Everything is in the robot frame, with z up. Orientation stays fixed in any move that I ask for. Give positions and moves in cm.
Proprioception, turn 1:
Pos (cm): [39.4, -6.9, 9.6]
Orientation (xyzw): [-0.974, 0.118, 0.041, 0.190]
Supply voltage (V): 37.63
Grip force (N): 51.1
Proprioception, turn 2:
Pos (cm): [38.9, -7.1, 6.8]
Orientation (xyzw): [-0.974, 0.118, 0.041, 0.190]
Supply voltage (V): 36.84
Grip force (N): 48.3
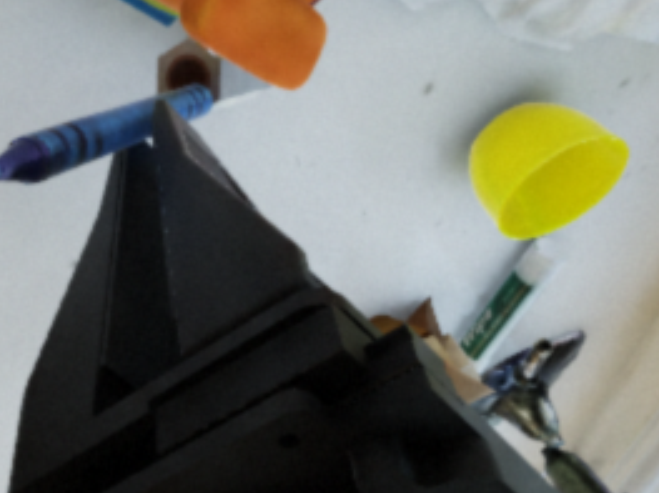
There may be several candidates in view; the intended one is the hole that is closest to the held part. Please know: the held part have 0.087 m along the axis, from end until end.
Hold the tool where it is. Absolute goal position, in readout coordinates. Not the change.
[38.9, -7.1, 6.8]
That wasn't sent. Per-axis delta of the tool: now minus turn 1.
[-0.5, -0.2, -2.8]
